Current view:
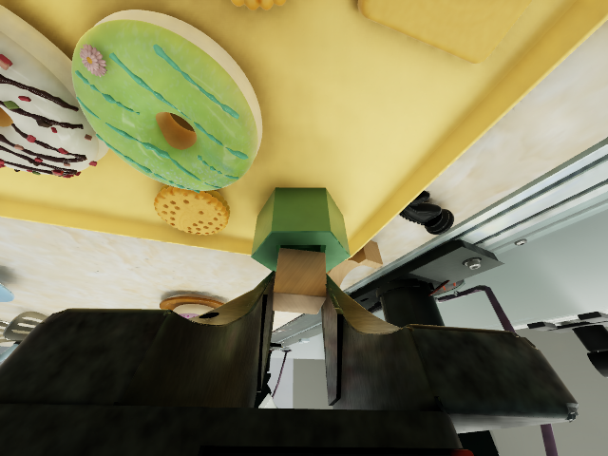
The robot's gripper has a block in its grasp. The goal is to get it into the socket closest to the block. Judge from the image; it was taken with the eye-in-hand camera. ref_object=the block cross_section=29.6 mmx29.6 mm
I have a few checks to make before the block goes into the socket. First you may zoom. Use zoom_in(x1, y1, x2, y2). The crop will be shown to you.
zoom_in(250, 230, 360, 340)
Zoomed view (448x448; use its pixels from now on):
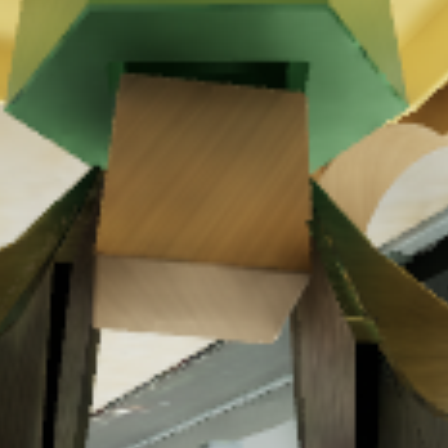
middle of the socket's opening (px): (207, 112)
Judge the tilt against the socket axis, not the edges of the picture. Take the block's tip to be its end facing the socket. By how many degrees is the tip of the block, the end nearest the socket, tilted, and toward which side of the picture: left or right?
3° to the right
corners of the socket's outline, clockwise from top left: (104, 61), (310, 60), (293, 154), (120, 155)
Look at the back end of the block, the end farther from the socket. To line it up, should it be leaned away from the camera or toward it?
Away
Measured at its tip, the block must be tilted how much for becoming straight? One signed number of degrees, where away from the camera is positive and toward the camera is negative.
-3°
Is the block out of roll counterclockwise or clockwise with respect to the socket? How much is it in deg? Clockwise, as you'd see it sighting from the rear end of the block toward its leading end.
clockwise, 7°
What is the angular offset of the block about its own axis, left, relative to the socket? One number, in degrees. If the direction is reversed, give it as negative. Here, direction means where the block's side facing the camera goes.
-7
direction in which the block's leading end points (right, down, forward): [0.04, -0.75, 0.65]
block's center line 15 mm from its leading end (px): (198, 212)
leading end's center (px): (203, 129)
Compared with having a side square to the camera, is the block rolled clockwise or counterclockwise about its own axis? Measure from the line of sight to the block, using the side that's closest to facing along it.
clockwise
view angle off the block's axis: 58°
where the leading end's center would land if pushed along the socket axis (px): (203, 113)
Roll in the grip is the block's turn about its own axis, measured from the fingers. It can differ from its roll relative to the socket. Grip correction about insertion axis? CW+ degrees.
-6°
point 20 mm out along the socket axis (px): (208, 225)
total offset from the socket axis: 0.8 mm
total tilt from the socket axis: 5°
